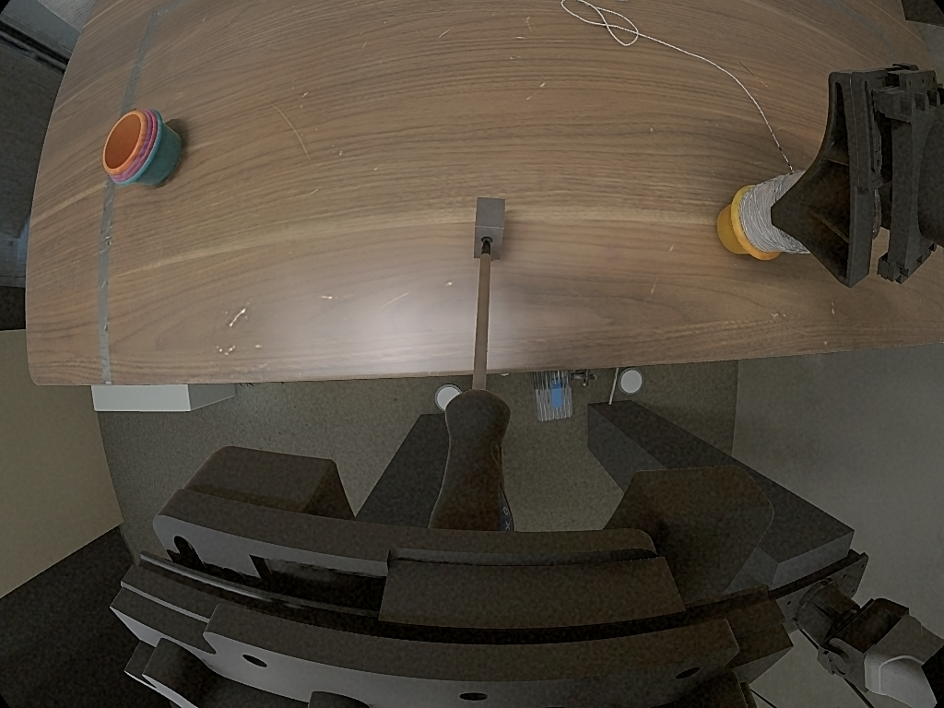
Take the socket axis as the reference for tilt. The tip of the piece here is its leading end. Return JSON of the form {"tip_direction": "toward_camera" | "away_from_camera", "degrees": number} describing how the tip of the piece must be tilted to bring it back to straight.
{"tip_direction": "toward_camera", "degrees": 10}
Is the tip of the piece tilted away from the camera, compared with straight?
Yes
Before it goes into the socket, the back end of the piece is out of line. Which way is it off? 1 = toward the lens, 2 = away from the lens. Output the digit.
1
